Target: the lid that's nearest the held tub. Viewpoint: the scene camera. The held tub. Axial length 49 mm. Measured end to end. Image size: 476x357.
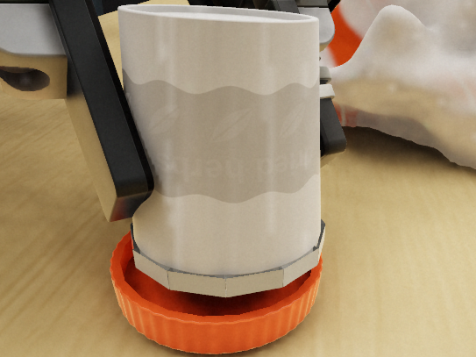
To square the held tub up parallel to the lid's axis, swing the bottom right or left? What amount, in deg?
1 deg left
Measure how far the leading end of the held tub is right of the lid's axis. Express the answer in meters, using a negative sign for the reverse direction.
0.0025
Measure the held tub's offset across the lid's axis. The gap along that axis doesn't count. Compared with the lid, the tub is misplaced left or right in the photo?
Right
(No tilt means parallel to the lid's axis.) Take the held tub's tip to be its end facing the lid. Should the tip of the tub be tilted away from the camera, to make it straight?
Yes
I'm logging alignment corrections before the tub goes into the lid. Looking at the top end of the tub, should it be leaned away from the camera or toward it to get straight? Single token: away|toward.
toward
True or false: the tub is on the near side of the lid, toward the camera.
True
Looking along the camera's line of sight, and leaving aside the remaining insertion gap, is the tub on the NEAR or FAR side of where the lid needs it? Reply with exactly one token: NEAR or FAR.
NEAR
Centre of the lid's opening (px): [221, 252]
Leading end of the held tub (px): [231, 240]
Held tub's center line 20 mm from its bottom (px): [228, 161]
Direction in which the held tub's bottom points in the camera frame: [-0.06, 0.86, 0.50]
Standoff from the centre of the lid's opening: 0.0049 m
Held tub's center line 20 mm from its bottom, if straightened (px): [230, 164]
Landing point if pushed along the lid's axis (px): [231, 257]
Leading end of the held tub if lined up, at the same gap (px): [220, 235]
